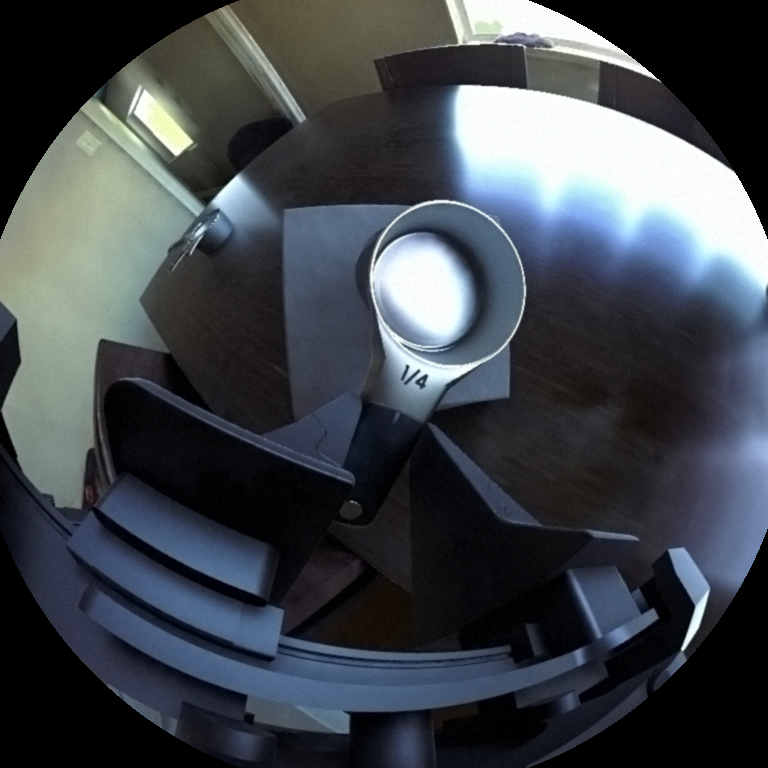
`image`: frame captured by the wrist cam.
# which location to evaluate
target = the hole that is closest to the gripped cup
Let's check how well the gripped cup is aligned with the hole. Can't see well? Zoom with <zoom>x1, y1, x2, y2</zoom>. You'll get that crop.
<zoom>300, 160, 540, 400</zoom>
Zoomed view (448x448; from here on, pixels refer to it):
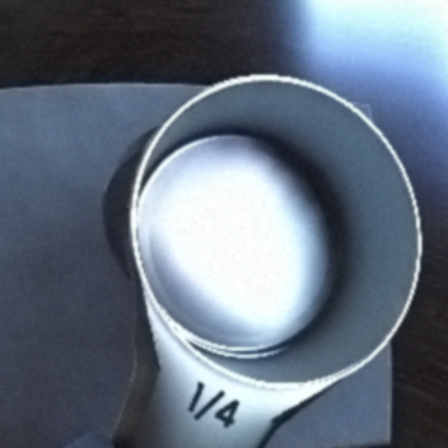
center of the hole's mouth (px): x=207, y=213
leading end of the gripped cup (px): x=243, y=241
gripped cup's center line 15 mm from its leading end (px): x=270, y=234
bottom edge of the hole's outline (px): x=207, y=315
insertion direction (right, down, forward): [-0.17, -0.16, 0.97]
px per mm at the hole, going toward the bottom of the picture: 3.5
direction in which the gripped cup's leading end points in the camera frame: [-0.20, -0.22, 0.95]
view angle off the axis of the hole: 19.9°
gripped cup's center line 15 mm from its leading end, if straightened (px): x=268, y=229
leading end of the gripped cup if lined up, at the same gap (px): x=239, y=187
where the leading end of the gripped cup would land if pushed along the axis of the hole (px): x=210, y=257
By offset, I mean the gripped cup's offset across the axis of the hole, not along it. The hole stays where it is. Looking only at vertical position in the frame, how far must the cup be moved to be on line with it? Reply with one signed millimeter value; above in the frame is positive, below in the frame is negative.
+12.6 mm
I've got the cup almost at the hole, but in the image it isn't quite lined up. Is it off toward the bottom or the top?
bottom
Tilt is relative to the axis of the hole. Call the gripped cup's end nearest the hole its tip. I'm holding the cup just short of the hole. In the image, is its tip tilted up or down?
Up
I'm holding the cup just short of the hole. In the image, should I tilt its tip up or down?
Down
